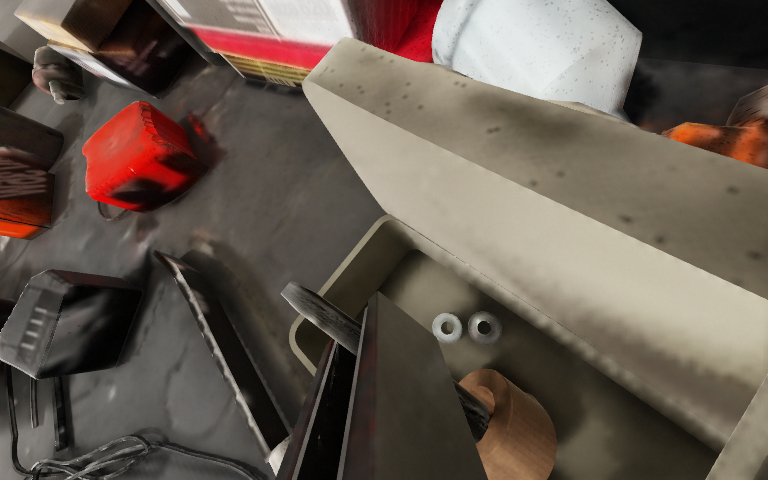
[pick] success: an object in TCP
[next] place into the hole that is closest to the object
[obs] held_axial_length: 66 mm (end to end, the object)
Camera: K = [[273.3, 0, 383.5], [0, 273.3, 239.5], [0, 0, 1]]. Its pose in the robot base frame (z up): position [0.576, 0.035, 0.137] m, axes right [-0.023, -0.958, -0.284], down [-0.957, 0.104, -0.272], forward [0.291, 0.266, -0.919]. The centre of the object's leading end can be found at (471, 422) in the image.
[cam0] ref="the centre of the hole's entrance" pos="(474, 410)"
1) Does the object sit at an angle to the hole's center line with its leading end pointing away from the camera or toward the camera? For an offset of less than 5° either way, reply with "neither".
neither

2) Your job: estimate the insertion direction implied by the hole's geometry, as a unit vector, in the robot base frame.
[-0.58, -0.64, -0.50]

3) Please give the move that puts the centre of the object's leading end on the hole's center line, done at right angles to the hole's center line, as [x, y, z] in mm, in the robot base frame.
[4.2, 4.2, -10.2]

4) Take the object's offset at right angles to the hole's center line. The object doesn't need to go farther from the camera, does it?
Yes, it does.

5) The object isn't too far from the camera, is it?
No, it isn't.
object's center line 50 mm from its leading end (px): (336, 322)
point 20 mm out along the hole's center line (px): (429, 377)
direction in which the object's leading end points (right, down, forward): [0.77, 0.62, 0.12]

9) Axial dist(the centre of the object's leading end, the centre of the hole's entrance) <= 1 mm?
no
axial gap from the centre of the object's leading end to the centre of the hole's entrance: 8.1 mm
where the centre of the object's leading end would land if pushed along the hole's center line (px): (491, 437)
